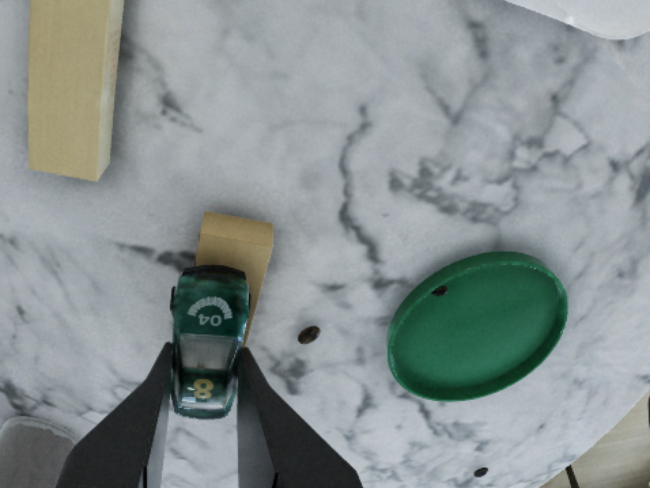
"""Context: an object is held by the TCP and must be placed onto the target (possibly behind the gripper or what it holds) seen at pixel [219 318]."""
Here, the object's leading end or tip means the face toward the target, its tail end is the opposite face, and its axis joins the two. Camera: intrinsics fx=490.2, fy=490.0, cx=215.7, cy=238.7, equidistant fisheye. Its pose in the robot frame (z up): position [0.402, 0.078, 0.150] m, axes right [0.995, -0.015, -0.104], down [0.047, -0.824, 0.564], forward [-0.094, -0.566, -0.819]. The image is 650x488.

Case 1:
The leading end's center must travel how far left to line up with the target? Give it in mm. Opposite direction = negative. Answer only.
-3.9
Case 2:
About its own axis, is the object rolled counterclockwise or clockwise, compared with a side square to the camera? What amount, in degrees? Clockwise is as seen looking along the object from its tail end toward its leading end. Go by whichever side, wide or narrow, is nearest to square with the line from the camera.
clockwise, 3.4°
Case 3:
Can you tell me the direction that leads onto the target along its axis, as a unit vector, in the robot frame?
[0.00, 0.00, -1.00]
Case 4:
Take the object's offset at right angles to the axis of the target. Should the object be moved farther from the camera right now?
No
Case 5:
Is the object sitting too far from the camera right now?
Yes
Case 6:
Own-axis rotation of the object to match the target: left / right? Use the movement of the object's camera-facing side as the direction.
right
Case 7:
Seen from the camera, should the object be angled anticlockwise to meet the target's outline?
No
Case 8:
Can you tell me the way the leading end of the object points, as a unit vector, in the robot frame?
[-0.11, -0.04, -0.99]
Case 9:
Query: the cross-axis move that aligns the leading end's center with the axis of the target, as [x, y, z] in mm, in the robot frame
[4.4, 3.5, 0.0]
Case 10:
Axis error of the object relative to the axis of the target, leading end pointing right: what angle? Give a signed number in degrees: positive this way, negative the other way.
-6.1
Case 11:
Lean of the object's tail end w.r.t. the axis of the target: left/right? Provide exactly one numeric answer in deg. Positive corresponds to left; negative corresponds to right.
-6.1
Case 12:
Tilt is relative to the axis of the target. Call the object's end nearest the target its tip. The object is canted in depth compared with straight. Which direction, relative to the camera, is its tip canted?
Away from the camera
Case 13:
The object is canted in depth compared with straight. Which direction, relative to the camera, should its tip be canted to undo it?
Toward the camera
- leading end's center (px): (206, 330)
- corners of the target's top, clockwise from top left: (198, 231), (274, 245), (235, 383), (176, 373)
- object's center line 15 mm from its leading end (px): (206, 359)
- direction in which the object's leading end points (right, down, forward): [-0.01, -0.54, 0.84]
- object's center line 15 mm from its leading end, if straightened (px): (202, 360)
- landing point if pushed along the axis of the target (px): (208, 324)
